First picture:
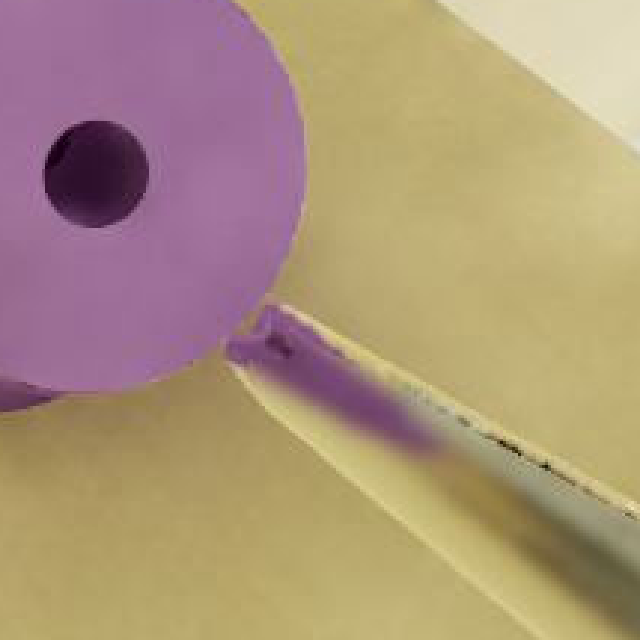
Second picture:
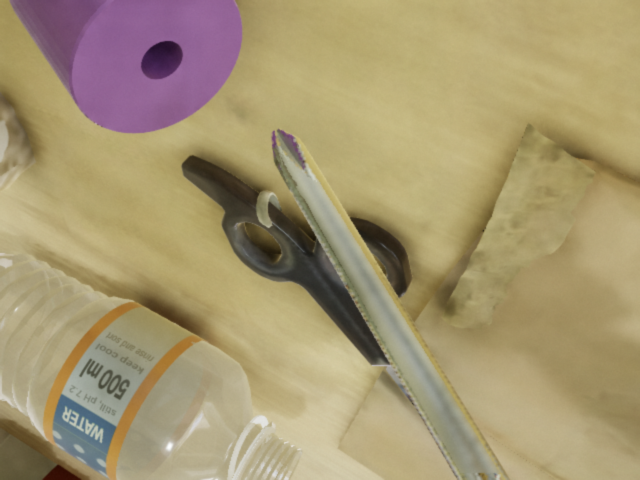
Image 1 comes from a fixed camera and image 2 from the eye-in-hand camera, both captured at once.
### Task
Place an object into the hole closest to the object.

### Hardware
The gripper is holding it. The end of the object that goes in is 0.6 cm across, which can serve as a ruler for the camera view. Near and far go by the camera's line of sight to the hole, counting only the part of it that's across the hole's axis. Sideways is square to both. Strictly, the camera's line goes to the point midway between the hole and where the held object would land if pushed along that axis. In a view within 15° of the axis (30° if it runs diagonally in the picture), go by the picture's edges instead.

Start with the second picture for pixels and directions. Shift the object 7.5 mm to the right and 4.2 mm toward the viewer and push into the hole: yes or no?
No. That move goes the wrong way. Swing the object's tail end 8° to the right, pivoting on its leading end. Move the object 7.5 mm to the left and 4.2 mm toward the viewer. Then slide it straight in.
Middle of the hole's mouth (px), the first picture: [96, 174]
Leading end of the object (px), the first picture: [258, 342]
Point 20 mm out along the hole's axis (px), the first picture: [168, 218]
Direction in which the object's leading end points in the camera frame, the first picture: [-0.12, 0.02, 0.99]
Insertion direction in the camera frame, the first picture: [-0.23, -0.06, 0.97]
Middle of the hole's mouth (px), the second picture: [162, 60]
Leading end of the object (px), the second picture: [276, 133]
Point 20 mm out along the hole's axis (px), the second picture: [217, 130]
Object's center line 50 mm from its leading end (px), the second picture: [427, 385]
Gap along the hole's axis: 25.3 mm
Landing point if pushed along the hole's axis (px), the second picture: [204, 47]
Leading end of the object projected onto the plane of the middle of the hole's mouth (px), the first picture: [152, 267]
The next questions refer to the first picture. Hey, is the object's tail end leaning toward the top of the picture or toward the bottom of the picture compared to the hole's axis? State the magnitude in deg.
Up, 5°
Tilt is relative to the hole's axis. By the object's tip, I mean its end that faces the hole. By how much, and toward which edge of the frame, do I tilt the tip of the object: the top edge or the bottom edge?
5° toward the top edge
